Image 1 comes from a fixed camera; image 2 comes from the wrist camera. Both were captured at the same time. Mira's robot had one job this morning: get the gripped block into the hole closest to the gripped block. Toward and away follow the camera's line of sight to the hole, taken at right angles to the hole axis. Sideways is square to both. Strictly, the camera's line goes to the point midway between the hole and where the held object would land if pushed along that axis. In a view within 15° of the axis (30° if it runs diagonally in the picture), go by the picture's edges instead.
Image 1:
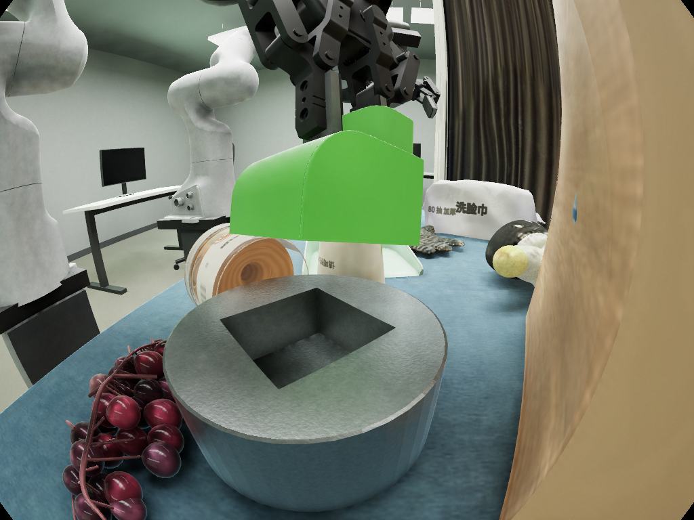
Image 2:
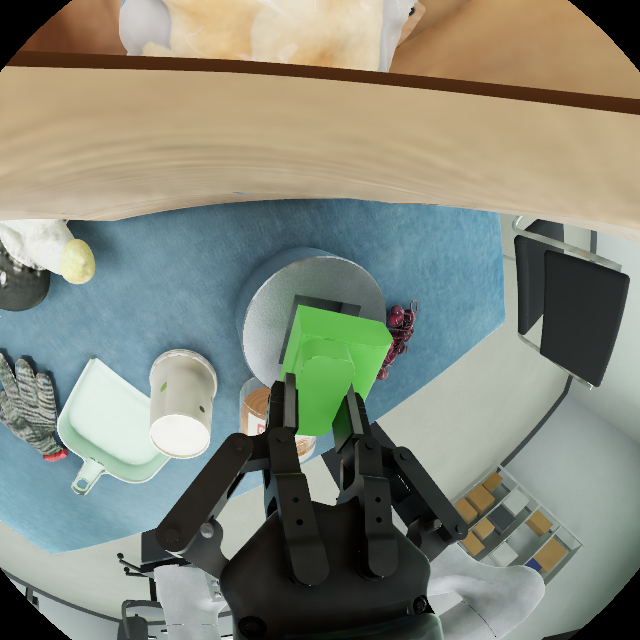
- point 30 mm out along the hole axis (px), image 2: [334, 350]
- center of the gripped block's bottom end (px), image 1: [320, 239]
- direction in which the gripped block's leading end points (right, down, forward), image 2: [-0.12, -0.44, 0.89]
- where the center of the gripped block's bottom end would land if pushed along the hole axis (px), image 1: [324, 321]
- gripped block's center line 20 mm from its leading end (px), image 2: [334, 367]
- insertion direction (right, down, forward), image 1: [0.01, 0.95, 0.32]
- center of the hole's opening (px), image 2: [320, 334]
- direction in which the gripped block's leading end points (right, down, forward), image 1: [-0.07, 0.99, 0.09]
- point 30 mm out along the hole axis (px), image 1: [297, 266]
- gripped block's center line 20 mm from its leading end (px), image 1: [323, 193]
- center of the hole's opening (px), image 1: [302, 325]
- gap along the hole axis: 41 mm
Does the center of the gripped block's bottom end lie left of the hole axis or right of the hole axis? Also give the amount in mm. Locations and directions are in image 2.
left, 3 mm
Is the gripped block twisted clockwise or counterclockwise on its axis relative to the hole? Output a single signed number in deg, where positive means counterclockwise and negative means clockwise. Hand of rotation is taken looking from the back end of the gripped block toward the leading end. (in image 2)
1
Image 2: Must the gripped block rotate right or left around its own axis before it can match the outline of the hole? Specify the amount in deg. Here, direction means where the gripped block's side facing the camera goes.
right, 1°
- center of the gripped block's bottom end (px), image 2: [329, 351]
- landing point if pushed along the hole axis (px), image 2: [310, 329]
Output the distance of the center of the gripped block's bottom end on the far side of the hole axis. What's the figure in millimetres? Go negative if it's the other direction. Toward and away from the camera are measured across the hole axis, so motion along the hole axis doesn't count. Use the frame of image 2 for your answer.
-10
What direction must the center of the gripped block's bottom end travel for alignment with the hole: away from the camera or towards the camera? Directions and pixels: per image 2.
away
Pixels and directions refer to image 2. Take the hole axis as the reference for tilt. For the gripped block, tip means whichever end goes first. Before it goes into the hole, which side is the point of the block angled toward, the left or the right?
It's angled toward the right.
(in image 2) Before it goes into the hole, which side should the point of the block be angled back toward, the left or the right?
It should be angled back toward the left.
